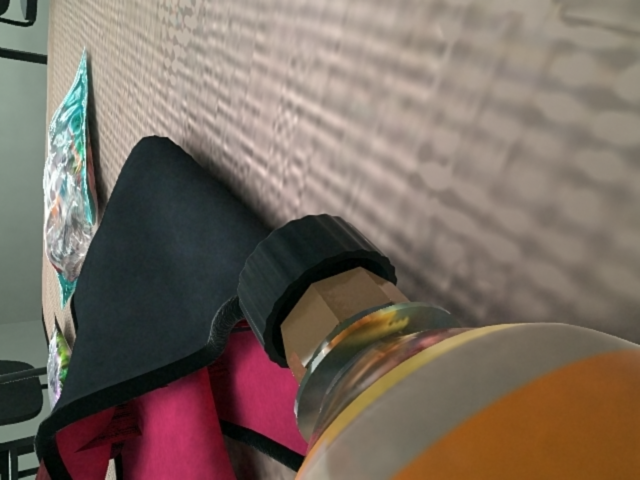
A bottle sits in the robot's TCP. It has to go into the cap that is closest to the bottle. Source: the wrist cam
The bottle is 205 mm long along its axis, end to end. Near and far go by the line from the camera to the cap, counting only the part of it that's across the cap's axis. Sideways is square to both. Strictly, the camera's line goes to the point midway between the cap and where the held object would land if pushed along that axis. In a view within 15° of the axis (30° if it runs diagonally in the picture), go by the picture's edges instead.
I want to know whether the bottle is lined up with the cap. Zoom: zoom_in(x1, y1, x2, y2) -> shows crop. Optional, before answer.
zoom_in(140, 130, 490, 480)
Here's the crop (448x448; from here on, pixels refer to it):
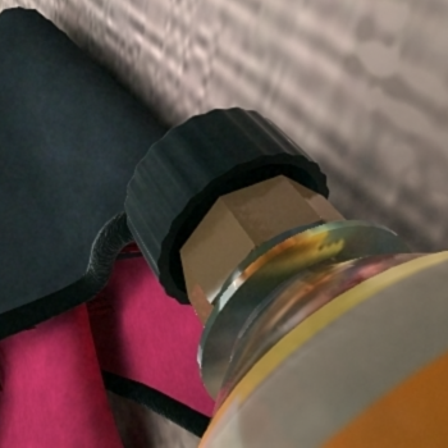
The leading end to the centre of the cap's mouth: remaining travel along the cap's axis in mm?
2.7 mm
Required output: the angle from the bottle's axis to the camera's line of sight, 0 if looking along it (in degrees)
48°
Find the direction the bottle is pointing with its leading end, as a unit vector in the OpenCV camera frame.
[-0.41, -0.48, 0.78]
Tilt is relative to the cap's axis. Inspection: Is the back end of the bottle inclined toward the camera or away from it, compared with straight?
The back end is inclined 8° toward the camera.
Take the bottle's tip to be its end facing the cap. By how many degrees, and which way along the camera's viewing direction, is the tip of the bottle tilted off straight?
8° away from the camera
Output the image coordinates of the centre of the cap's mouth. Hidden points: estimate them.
(248, 234)
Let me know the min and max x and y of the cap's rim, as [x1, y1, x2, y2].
[169, 164, 319, 298]
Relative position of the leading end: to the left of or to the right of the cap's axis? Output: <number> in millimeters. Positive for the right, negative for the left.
-0.2
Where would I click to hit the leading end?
(256, 246)
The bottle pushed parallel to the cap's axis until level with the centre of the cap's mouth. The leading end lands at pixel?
(247, 235)
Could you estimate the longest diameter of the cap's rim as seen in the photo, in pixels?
175 px
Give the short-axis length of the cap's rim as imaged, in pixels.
102 px
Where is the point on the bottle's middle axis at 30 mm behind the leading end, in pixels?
(368, 400)
